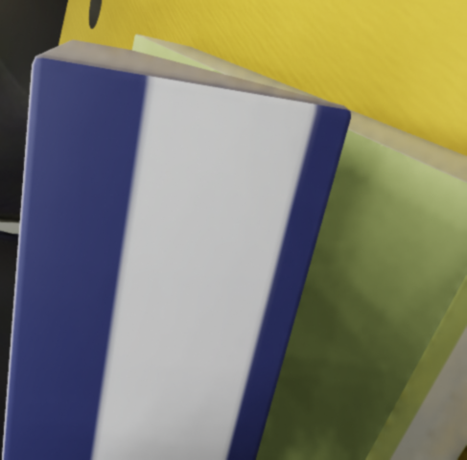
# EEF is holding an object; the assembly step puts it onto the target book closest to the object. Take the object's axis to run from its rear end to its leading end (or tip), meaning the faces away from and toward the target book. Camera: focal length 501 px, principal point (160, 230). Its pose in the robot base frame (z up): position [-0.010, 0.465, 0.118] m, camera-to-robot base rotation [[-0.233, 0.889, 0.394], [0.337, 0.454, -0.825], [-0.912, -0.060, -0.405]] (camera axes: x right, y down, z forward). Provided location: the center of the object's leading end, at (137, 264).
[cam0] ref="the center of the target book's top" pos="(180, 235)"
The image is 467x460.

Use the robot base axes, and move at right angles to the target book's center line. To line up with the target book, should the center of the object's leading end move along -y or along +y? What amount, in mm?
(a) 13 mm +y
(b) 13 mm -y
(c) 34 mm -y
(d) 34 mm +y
c

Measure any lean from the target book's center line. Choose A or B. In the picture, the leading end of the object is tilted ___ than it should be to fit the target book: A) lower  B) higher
A

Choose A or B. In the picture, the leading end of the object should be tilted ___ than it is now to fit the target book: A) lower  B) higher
B

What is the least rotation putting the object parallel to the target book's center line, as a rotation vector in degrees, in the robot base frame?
[-12, -3, 0]

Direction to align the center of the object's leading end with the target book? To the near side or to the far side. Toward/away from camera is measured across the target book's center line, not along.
far side

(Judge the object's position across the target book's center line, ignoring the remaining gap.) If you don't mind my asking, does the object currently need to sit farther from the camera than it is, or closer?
farther

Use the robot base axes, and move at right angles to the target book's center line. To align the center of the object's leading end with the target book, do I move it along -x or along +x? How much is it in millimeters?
+x, 3 mm

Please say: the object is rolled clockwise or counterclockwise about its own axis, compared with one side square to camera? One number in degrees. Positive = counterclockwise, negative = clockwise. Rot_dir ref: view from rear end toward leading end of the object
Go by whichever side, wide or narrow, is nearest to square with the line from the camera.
-24.1

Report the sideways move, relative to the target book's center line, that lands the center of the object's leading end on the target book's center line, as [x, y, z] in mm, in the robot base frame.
[2.7, -34.5, 0.0]

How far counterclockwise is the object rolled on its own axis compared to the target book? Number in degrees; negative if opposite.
5.0

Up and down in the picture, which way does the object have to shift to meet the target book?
Up

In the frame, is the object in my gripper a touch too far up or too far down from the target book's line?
down

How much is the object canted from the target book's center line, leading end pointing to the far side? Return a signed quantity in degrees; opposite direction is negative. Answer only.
-12.5

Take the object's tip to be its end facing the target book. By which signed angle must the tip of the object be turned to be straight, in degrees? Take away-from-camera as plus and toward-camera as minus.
+12.5°

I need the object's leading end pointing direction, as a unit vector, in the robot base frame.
[-0.06, 0.21, -0.98]

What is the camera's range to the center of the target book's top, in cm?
24.2 cm

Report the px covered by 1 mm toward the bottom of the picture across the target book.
2.1

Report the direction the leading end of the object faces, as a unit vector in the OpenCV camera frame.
[0.98, 0.10, 0.20]

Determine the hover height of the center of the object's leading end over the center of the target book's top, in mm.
34 mm

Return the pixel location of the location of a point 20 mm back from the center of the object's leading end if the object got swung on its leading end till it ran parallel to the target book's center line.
(88, 263)

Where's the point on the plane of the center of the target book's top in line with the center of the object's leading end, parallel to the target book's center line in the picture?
(212, 267)
